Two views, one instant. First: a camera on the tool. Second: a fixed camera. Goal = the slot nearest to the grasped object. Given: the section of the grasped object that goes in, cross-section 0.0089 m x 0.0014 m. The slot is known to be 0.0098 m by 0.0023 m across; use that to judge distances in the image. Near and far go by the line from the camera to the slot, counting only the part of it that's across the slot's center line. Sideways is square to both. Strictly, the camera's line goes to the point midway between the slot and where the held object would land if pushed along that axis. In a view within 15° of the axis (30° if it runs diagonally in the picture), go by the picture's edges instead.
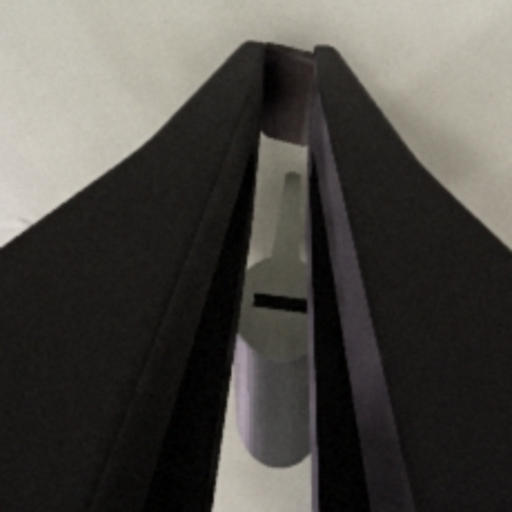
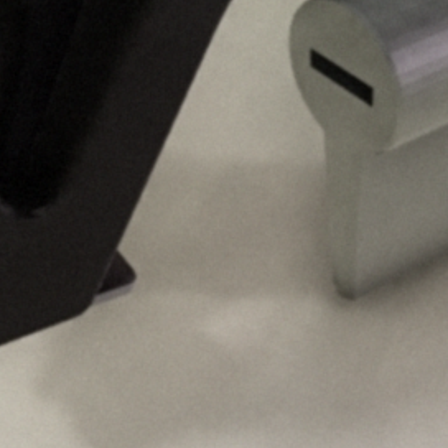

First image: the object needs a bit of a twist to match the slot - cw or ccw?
ccw

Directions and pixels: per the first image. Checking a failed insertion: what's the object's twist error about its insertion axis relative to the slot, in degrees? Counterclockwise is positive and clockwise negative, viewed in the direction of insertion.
-13°

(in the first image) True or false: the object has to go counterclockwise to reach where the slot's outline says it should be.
True.

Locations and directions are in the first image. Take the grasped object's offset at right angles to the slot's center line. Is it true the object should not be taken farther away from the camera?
Yes

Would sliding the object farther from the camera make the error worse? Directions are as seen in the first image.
Yes

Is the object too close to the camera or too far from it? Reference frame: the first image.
Too far

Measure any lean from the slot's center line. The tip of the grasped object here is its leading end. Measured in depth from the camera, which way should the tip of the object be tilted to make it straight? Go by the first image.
Toward the camera
